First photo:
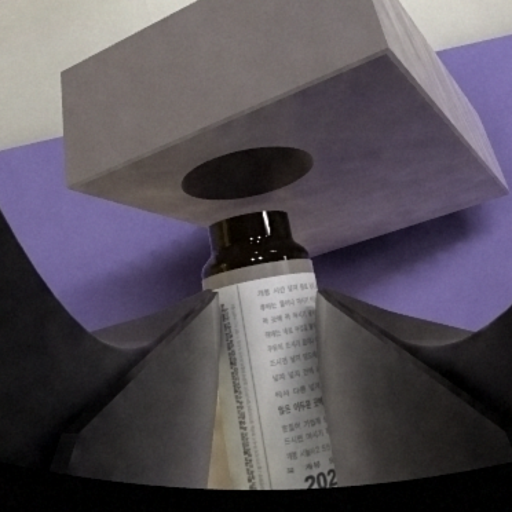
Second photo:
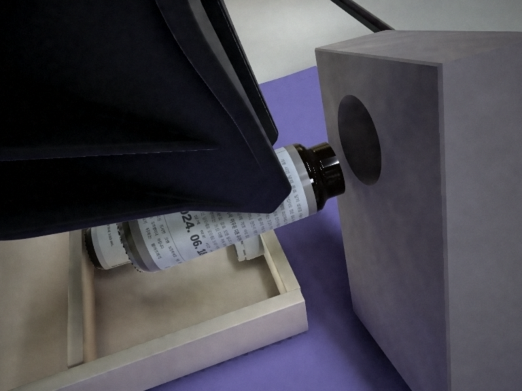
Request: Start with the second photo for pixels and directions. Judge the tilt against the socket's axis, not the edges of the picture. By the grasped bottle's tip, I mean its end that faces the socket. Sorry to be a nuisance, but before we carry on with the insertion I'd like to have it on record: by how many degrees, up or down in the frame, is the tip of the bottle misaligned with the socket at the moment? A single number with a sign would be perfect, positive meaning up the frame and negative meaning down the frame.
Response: +3°

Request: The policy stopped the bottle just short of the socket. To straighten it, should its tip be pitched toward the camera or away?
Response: Its tip should be pitched away from the camera.

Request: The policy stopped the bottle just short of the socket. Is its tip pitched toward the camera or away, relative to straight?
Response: Its tip is pitched toward the camera.

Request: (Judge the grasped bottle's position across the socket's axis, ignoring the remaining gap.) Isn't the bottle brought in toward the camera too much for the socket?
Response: No

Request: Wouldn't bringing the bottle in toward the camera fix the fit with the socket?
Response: Yes

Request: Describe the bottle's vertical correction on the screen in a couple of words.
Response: Move it up

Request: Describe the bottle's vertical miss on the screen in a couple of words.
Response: Too far down
